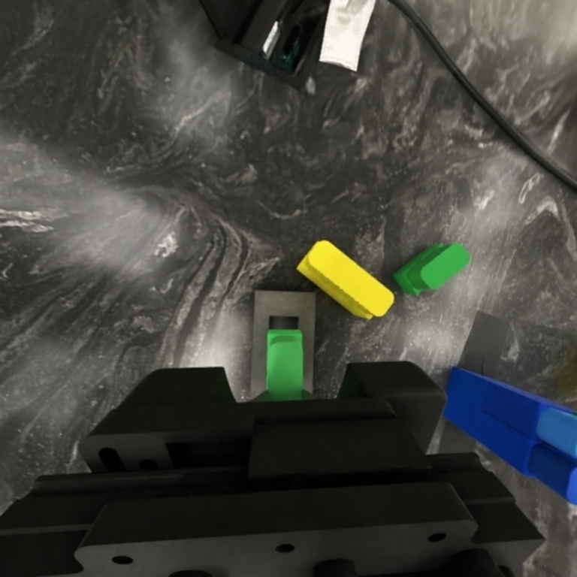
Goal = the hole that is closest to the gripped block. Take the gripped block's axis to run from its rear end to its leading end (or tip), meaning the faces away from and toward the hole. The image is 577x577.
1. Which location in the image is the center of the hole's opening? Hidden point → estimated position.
[282, 346]
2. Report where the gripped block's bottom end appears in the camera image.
[284, 361]
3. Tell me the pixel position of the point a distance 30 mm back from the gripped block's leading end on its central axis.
[284, 375]
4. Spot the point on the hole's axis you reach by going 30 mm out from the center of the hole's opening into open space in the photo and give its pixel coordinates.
[283, 355]
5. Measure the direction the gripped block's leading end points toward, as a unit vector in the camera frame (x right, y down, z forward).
[-0.05, 0.03, 1.00]
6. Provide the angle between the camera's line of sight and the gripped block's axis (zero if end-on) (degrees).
21 degrees
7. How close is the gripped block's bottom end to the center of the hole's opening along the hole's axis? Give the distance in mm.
Can't tell exactly at this size: roughly 4 to 25 mm. A closer look would settle it.
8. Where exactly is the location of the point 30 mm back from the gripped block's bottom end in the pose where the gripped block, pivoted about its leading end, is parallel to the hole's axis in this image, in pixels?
[285, 375]
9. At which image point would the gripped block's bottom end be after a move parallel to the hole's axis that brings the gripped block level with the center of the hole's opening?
[283, 355]
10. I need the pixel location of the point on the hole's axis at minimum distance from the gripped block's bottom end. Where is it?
[283, 351]
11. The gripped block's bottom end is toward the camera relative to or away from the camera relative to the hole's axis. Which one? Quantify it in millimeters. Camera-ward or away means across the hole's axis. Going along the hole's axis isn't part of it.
away, 10.1 mm
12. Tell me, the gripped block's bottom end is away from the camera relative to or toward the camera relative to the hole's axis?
away
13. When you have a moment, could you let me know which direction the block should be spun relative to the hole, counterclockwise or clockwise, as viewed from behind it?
Clockwise
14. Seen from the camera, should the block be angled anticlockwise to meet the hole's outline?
No
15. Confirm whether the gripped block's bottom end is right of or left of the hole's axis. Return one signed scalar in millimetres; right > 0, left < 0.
0.3
